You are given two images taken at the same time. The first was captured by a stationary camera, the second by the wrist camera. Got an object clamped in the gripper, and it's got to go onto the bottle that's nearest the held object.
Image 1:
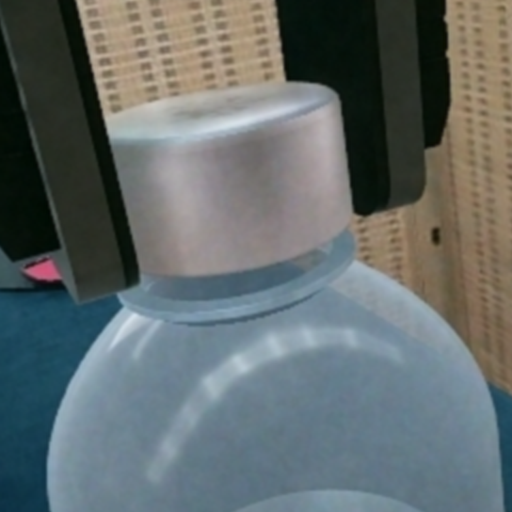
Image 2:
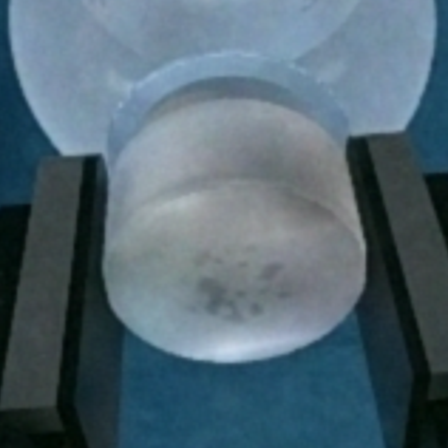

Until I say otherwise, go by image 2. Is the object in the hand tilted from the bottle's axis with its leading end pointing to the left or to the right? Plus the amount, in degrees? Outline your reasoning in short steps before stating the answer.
Leading end at (231, 196)
10 mm back along its center line: (235, 254)
If it were straight, that would be at (233, 253)
The difference has a component of 1.6 px to the right
At about 8.59 px/mm, that's 1.6 / 8.59 = 0.2 mm
Its back end leans asin(0.2 / 10) = 1° that way, so its leading end points to the left
So: Left, 1 degree
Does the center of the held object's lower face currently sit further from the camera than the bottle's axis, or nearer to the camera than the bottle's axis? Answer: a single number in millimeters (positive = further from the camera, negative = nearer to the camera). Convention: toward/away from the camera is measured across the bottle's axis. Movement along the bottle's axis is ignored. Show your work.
Image 2: leading end at (231, 196), bottle at (231, 160)
Image 1: leading end at (232, 227), bottle at (234, 256)
Let g be the gap along the axis, d the offset away from image 2's camera, and s the offset to the right in image 2
s ≈ -0.2 mm
In image 2 it looks 4.5 mm out along the axis: 0.64 g + 0.77 d = 4.5
In image 1 it looks 3.6 mm out along the axis: 0.94 g - 0.34 d + 0.1 s = 3.6
Solving: g = 4.6 mm, d = 2.0 mm
So: 2.0
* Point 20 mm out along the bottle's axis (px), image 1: (203, 102)
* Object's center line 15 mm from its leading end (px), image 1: (210, 107)
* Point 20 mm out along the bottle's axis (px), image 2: (236, 275)
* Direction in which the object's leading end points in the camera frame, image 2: [-0.09, -0.72, 0.69]
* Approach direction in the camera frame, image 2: [-0.07, -0.71, 0.70]
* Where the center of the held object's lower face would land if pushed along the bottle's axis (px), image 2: (230, 172)
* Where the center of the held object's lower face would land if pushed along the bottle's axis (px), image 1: (238, 261)
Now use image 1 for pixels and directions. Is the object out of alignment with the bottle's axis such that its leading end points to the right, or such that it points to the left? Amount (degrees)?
Left, 1 degree
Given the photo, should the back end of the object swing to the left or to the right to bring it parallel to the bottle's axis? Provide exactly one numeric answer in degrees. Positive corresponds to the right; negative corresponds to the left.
-1
